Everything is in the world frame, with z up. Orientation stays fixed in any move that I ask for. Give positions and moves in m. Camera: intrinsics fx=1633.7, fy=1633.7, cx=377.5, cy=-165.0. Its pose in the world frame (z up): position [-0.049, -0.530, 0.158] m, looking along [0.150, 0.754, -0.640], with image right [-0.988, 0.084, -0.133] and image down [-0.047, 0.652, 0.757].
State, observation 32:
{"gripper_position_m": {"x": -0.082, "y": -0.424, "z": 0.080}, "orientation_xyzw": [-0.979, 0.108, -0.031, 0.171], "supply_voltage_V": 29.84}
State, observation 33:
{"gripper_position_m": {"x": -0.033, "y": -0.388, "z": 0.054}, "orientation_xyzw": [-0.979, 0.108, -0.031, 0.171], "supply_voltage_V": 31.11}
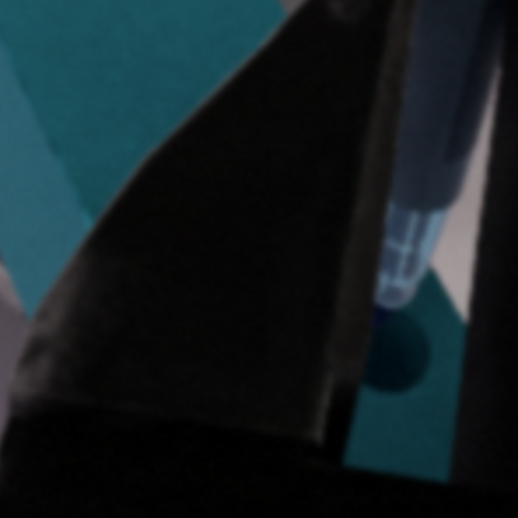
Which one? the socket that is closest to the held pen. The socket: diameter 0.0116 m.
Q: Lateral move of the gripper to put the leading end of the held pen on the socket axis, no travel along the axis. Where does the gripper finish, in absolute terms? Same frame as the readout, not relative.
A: {"x": -0.036, "y": -0.387, "z": 0.054}

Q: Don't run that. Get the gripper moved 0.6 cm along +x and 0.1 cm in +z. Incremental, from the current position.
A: {"x": 0.006, "y": 0.000, "z": 0.001}
